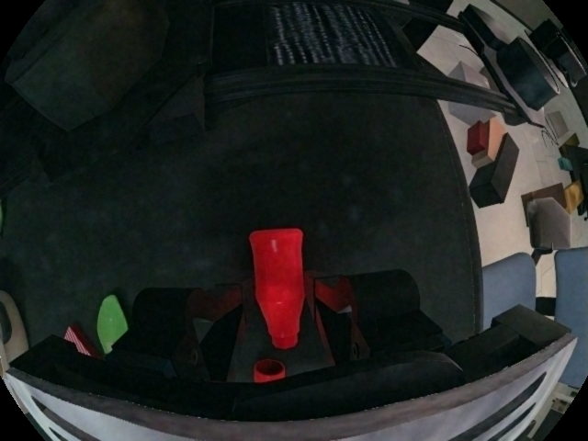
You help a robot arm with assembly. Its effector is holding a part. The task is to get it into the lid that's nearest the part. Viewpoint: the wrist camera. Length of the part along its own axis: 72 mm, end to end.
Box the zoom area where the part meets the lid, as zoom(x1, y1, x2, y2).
zoom(220, 260, 360, 400)
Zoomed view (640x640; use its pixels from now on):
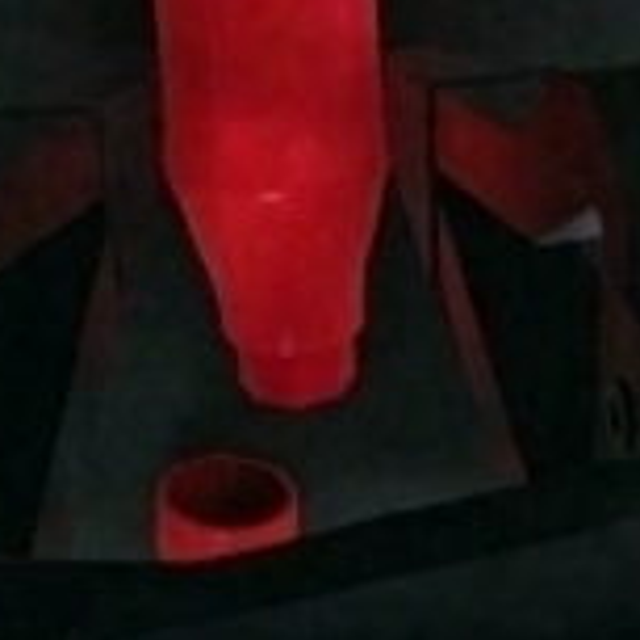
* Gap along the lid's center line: 21 mm

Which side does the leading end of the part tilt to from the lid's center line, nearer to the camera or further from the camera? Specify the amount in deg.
Further, 1°

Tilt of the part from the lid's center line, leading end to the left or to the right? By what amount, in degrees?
Right, 8°

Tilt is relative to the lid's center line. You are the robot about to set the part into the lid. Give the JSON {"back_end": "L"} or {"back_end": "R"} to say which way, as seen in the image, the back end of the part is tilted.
{"back_end": "L"}
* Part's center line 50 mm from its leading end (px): x=268, y=33
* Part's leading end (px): x=298, y=378
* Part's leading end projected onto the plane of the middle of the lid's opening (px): x=289, y=493
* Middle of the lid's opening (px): x=227, y=491
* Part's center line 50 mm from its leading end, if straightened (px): x=323, y=32
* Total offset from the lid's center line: 9 mm
